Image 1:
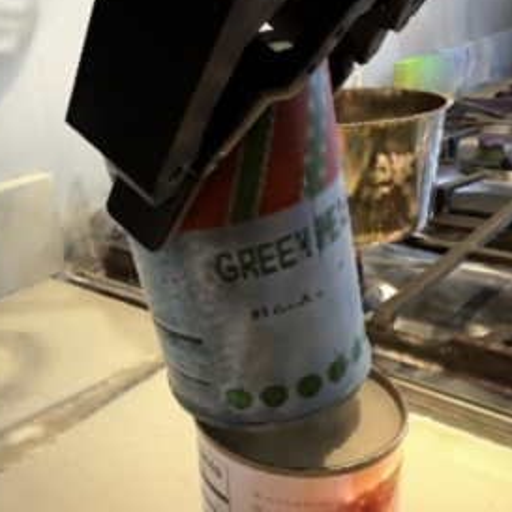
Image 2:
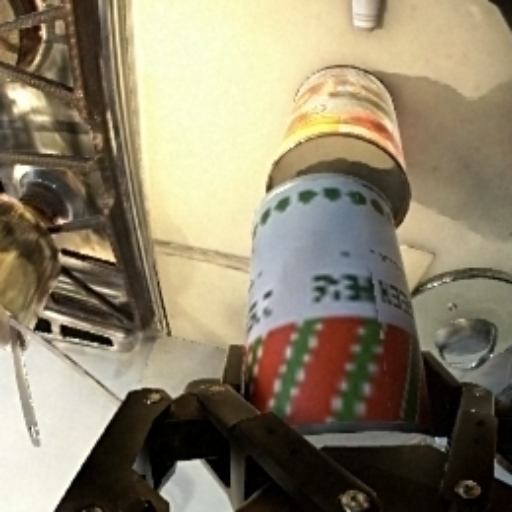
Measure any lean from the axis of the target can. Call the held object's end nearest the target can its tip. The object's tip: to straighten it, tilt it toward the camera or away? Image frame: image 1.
Toward, by 6°.
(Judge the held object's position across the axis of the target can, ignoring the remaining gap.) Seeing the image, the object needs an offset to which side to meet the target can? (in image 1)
The right
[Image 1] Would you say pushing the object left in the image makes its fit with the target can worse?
Yes
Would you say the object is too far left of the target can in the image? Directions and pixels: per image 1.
Yes
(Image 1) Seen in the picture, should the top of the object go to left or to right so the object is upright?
right
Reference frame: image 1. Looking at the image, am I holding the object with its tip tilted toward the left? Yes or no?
No
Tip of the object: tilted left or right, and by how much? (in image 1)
Right by 8°
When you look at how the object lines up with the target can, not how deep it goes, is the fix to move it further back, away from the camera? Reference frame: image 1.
No
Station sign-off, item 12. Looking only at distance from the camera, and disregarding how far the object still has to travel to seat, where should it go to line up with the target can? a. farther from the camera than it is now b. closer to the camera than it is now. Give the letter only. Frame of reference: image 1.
b
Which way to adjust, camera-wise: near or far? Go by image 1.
Near.
